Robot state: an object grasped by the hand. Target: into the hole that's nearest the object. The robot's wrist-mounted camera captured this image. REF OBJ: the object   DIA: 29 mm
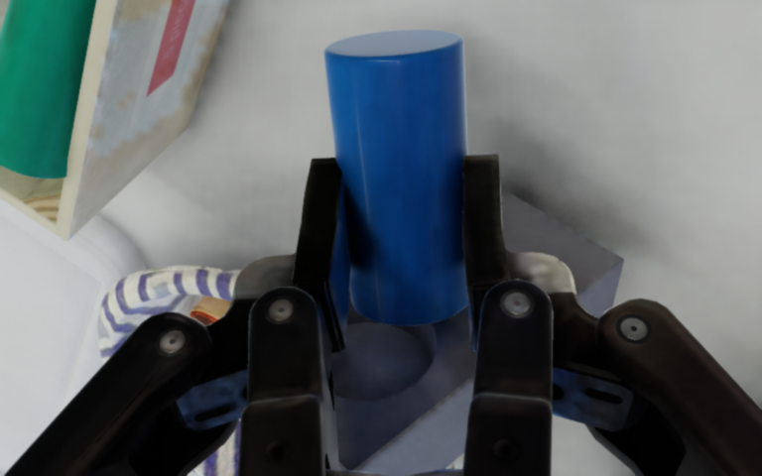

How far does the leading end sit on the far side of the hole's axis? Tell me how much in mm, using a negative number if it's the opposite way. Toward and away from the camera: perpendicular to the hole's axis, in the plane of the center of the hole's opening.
+9
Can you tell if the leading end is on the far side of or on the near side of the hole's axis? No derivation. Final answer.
far side
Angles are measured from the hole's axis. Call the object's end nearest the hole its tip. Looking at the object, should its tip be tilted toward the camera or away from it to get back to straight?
away
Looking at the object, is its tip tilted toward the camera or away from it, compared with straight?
toward
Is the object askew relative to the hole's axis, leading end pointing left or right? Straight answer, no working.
right
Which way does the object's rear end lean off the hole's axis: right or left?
left
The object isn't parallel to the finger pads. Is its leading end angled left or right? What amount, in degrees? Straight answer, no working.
1° right
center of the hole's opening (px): (364, 341)
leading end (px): (411, 295)
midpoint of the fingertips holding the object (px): (404, 187)
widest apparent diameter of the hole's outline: 144 px
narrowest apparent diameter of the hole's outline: 108 px
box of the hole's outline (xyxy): [293, 290, 436, 399]
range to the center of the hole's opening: 18.5 cm
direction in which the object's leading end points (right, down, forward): [0.08, 0.91, 0.41]
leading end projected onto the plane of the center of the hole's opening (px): (411, 312)
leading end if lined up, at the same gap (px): (363, 324)
